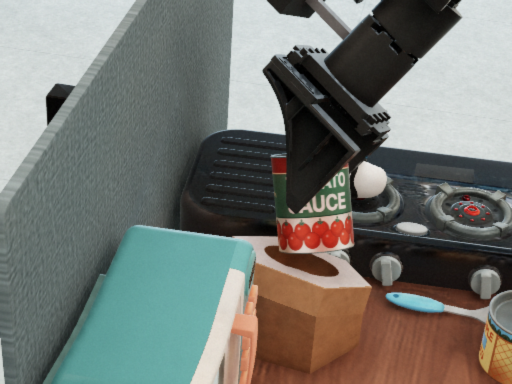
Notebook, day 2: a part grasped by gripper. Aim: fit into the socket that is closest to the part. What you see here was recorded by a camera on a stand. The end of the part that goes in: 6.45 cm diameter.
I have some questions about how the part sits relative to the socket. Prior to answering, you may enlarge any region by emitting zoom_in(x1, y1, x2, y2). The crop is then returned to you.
zoom_in(240, 130, 430, 320)
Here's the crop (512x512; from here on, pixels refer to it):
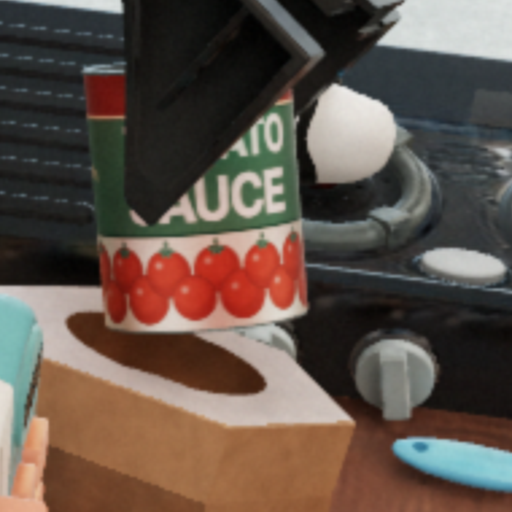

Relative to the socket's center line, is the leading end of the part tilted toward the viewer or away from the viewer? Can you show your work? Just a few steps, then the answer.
If it were straight, the part would be seen about 76° from end-on
It's seen about 83° from end-on
Its tail end leans 83 - 76 = 7° away from the viewer, so its leading end points toward the viewer
=> Toward

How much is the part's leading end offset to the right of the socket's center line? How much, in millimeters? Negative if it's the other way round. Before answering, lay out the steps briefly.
Leading end at x=206, y=318, socket at x=166, y=352
Gap along the axis ≈ 15.4 mm
Pushed straight in, it lands at x=191, y=363
Its miss has a component of 27.9 px to the right
Scale that way ≈ 3.14 px/mm
Offset = 27.9 / 3.14 = 8.9 mm
=> 8.9

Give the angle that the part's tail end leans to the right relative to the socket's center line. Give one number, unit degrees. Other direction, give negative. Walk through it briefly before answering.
Leading end at x=206, y=318
30 mm back along its center line: x=199, y=225
If it were straight, that would be at x=235, y=231
The difference has a component of 36.8 px to the left
At about 3.17 px/mm, that's 36.8 / 3.17 = 11.6 mm
Its tail end leans asin(11.6 / 30) = 23° that way, so its leading end points to the right
=> -23

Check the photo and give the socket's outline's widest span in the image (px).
210 px

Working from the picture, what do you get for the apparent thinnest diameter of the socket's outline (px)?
54 px

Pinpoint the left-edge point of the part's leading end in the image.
x=105, y=325

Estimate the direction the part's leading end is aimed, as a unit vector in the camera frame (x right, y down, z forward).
[0.08, 0.99, 0.08]

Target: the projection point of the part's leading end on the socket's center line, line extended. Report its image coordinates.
x=180, y=307

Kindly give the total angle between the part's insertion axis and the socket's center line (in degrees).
24 degrees
